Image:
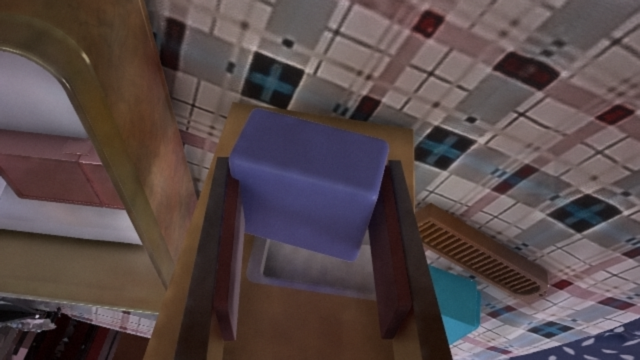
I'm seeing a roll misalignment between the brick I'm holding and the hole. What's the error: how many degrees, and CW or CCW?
8° CW
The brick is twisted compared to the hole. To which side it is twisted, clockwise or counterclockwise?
Clockwise
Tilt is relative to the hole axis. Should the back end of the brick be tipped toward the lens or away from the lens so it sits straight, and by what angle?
Away from the lens, 3°
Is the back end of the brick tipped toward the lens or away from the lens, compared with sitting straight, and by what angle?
Toward the lens, 3°
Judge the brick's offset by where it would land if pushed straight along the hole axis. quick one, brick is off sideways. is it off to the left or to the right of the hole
to the left
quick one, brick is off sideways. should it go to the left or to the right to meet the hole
to the right
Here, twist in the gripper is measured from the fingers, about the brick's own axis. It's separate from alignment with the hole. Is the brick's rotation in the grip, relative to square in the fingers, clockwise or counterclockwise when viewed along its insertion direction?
Clockwise
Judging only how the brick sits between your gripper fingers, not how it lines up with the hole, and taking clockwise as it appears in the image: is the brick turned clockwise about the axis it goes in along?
Yes
